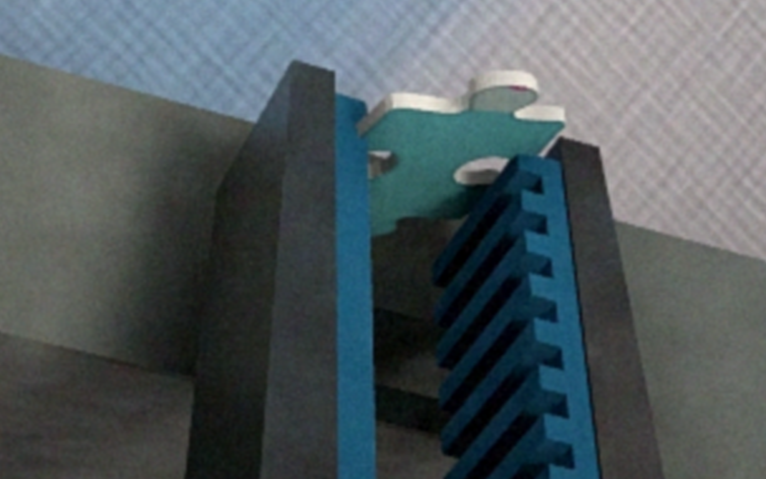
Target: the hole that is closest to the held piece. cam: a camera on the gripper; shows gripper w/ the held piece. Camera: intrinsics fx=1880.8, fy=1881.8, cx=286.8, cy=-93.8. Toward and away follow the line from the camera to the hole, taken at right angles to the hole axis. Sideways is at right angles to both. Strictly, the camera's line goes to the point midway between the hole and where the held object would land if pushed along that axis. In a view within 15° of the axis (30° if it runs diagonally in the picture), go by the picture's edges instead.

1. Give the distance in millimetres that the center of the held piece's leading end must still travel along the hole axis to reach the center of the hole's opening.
3.6 mm
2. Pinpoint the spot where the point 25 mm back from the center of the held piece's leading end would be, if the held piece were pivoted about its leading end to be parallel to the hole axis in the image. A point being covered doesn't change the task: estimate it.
[480, 83]
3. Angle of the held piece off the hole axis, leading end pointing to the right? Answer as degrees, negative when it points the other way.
-3.1
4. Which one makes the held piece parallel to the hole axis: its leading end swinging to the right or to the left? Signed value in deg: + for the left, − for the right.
-3.1
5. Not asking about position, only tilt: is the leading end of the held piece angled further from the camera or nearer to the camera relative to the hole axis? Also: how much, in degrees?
Further, 2.3°
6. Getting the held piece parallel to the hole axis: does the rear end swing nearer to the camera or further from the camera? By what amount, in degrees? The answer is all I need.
Further, 2.3°
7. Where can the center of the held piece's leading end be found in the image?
[355, 230]
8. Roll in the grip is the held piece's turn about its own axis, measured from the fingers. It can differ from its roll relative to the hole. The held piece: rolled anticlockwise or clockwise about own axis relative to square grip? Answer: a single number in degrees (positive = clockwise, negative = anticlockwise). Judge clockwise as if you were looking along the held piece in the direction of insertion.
-11.8
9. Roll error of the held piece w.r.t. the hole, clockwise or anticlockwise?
Anticlockwise
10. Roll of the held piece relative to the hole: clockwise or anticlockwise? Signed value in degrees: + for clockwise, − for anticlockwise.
-11.8
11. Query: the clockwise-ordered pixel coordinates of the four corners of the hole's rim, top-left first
[368, 305], [595, 361], [597, 436], [364, 380]
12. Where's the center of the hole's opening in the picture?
[483, 371]
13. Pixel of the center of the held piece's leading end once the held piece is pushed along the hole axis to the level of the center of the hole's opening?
[339, 248]
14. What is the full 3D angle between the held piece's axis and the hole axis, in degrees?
3.9°
